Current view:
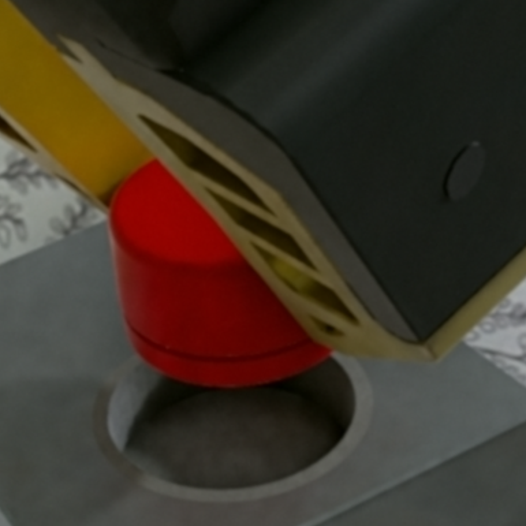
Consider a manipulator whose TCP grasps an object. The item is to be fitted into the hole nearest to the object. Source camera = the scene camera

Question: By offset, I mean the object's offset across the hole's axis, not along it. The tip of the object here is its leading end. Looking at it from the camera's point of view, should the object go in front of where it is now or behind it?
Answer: front
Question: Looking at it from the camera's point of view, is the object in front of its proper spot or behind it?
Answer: behind
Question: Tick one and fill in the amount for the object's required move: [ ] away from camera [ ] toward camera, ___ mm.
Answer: Toward camera, 5 mm
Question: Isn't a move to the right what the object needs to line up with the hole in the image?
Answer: No
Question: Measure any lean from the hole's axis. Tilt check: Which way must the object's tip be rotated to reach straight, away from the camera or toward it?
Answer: The tip must be rotated 2° toward the camera.
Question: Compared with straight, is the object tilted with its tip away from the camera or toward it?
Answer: It's tilted with its tip away from the camera.
